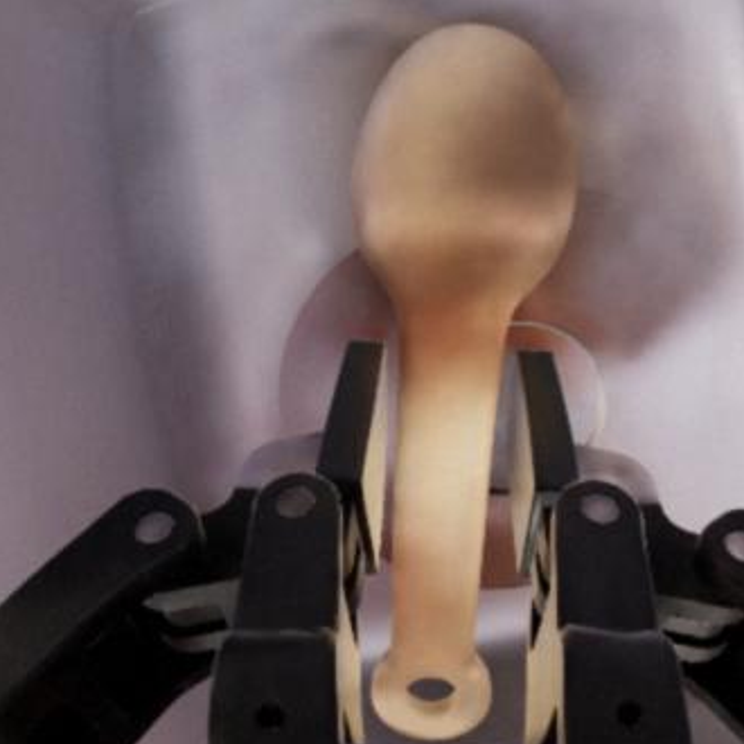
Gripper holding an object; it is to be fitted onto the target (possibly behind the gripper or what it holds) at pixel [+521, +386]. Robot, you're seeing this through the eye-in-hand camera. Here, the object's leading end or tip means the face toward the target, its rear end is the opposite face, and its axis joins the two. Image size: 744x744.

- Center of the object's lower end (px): (434, 415)
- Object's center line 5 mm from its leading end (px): (434, 421)
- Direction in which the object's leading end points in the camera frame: [-0.10, -0.19, 0.98]
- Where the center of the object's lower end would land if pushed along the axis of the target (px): (434, 412)
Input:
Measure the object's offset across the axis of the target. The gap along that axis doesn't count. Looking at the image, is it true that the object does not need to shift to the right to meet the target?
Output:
No
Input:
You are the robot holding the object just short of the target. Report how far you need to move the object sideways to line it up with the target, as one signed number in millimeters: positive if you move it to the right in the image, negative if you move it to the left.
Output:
+17.9 mm
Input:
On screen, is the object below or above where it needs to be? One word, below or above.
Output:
below
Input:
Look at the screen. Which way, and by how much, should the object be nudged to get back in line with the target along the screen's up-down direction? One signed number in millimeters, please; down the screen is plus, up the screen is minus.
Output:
-5.2 mm
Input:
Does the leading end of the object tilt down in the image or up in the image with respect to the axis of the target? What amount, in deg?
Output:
0°
